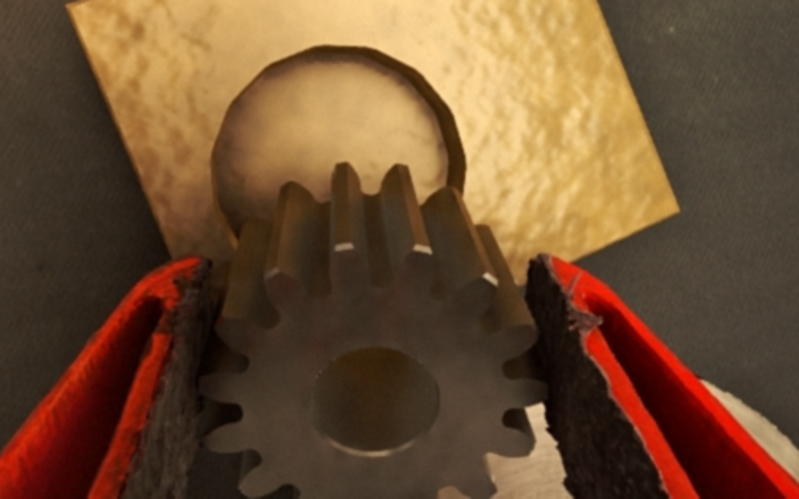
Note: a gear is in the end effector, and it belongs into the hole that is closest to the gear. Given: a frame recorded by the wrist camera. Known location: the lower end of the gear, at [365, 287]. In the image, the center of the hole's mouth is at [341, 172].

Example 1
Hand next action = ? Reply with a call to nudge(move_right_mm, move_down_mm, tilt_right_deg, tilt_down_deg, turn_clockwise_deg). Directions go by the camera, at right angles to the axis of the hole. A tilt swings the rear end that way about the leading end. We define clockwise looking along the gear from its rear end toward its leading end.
nudge(-2.4, -17.1, 6, -19, 0)
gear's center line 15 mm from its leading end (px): [369, 348]
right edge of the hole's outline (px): [466, 172]
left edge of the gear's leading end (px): [227, 283]
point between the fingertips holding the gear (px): [367, 316]
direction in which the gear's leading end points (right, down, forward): [-0.02, -0.30, 0.95]
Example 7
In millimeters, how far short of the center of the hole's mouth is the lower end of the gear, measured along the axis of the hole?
Hard to tell from nearly end-on: probably 6 to 19 mm. A side view would settle it.
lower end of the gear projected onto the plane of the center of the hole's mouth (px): [355, 273]
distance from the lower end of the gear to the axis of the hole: 17.2 mm
